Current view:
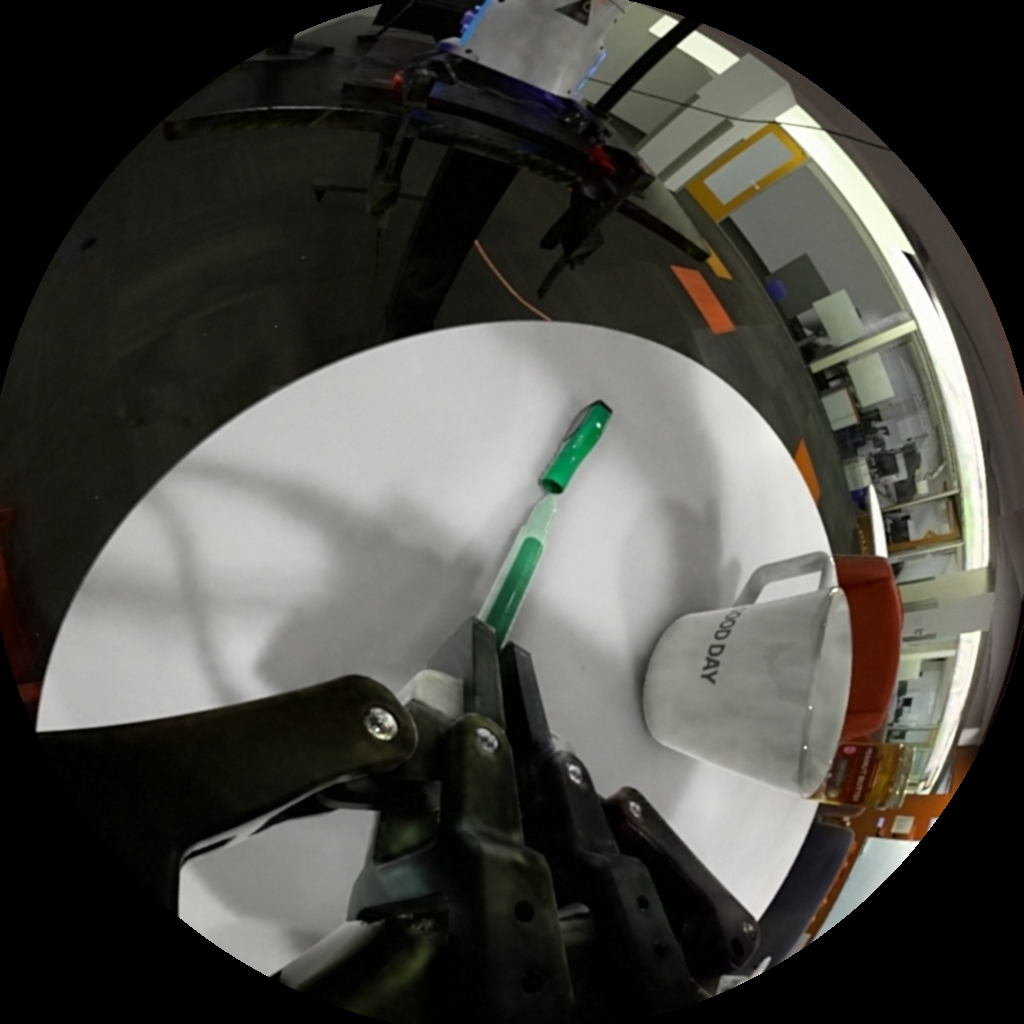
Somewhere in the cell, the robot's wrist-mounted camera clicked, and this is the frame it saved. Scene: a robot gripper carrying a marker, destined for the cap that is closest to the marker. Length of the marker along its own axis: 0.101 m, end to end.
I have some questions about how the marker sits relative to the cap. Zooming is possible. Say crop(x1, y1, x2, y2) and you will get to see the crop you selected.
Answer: crop(490, 450, 590, 550)
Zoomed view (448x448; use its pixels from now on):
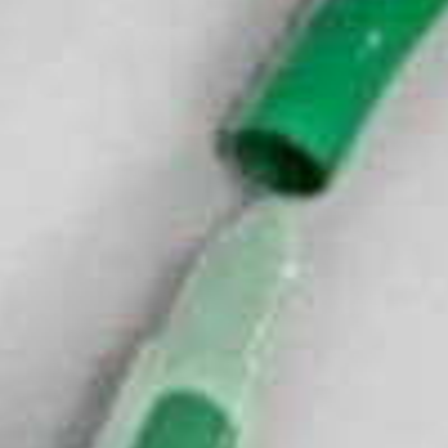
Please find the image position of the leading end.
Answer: (293, 168)
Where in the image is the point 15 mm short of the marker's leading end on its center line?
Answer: (241, 288)
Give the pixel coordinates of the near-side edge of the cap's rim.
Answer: (291, 140)
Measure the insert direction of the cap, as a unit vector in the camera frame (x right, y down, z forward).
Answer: [0.49, -0.78, 0.40]
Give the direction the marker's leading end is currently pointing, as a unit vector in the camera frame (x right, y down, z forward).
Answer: [0.37, -0.70, 0.61]
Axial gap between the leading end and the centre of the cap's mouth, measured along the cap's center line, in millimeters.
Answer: 0.9 mm
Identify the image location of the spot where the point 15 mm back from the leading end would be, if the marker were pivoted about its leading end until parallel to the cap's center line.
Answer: (216, 301)
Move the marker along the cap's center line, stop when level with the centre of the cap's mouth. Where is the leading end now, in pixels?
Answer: (298, 160)
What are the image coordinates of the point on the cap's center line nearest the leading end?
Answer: (274, 170)
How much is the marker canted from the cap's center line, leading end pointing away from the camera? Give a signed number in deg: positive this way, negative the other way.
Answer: 14
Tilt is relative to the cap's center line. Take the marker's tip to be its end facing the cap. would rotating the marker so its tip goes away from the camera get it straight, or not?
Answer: no
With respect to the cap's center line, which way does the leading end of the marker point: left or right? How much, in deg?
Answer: 5° left
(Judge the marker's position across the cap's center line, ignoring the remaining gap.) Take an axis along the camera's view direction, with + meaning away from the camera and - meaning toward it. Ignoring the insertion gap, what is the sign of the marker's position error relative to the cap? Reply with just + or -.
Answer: -
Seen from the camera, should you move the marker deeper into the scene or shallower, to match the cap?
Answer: Deeper
